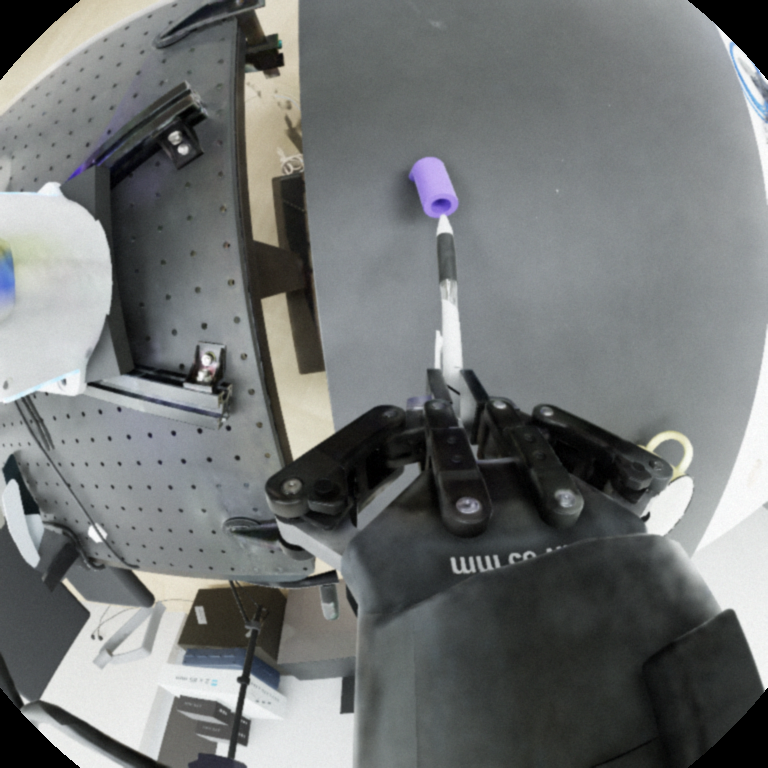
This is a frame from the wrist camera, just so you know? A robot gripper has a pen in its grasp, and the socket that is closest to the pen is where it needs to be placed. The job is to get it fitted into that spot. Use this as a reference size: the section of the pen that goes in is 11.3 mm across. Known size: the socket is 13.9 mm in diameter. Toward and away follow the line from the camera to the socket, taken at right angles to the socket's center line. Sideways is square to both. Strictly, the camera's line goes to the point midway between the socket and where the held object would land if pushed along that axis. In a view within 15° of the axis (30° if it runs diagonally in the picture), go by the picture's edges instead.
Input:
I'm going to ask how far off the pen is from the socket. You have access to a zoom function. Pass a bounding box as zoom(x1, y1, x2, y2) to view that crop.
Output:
zoom(400, 160, 500, 260)
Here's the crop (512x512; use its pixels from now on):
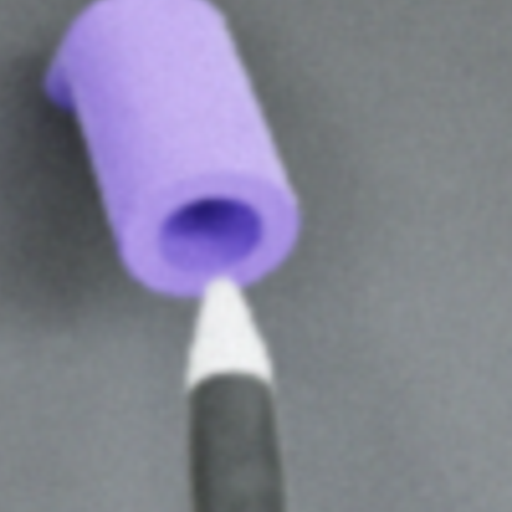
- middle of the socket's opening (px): [210, 235]
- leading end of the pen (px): [221, 288]
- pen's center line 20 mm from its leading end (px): [232, 406]
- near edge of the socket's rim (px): [198, 200]
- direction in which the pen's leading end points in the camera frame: [0.03, -0.97, 0.25]
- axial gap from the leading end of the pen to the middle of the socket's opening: 7 mm
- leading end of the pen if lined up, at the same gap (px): [223, 274]
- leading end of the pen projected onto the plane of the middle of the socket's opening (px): [209, 249]
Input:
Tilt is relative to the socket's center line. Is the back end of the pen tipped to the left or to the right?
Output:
left
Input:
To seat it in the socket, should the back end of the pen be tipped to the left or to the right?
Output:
right
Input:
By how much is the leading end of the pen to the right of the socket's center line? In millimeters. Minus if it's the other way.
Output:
-1
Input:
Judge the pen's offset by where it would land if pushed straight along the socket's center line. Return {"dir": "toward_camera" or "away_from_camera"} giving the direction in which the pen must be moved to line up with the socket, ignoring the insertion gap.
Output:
{"dir": "toward_camera"}
